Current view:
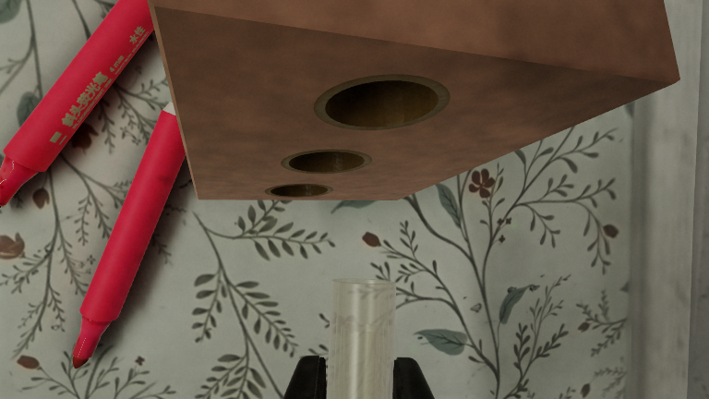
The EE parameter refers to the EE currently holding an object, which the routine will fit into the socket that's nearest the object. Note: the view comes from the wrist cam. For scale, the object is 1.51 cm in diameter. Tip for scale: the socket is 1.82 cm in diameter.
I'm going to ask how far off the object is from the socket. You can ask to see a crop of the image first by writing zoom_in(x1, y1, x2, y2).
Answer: zoom_in(110, 9, 500, 399)
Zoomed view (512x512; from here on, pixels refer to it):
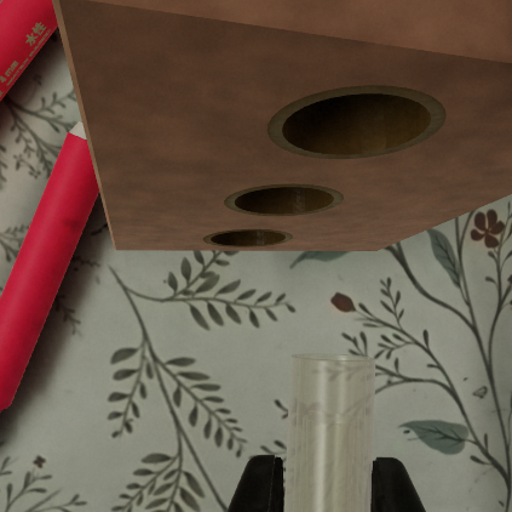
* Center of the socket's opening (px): (284, 201)
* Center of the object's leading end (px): (333, 356)
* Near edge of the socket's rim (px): (281, 187)
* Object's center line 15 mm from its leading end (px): (330, 444)
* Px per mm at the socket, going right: 5.4
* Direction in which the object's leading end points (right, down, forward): [0.04, -0.99, 0.13]
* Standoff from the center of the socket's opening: 28.4 mm
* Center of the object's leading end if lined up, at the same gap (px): (291, 359)
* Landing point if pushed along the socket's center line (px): (324, 202)

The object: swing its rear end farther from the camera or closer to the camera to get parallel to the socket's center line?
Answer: Closer

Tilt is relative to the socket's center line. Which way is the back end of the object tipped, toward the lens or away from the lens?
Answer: Away from the lens

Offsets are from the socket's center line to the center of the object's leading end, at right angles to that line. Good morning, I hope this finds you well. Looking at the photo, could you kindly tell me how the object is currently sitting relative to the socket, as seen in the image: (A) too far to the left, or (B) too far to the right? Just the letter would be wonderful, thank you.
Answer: B

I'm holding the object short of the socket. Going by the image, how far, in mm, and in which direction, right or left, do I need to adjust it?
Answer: 7.3 mm, left

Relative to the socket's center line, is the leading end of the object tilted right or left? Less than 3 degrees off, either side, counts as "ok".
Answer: Right

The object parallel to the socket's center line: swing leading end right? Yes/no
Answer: No

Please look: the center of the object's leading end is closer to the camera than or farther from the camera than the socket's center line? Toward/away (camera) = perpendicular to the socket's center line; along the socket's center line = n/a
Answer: Farther
